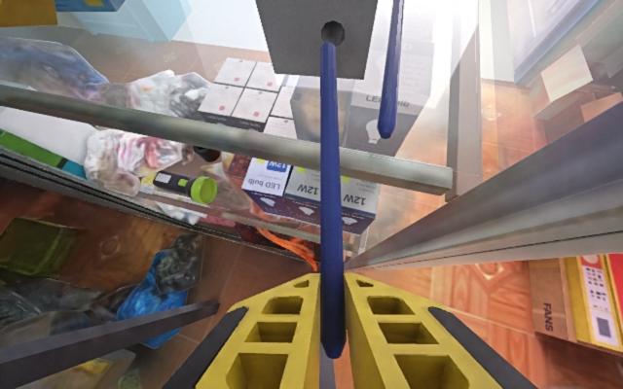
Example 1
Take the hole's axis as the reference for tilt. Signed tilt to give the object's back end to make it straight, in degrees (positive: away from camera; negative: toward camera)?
-9°
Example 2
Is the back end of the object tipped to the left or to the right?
right
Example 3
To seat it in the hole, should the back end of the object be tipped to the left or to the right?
left
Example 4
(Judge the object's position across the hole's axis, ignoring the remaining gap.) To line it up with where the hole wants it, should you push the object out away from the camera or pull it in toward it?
Push out
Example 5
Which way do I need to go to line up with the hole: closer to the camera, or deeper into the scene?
Deeper into the scene.
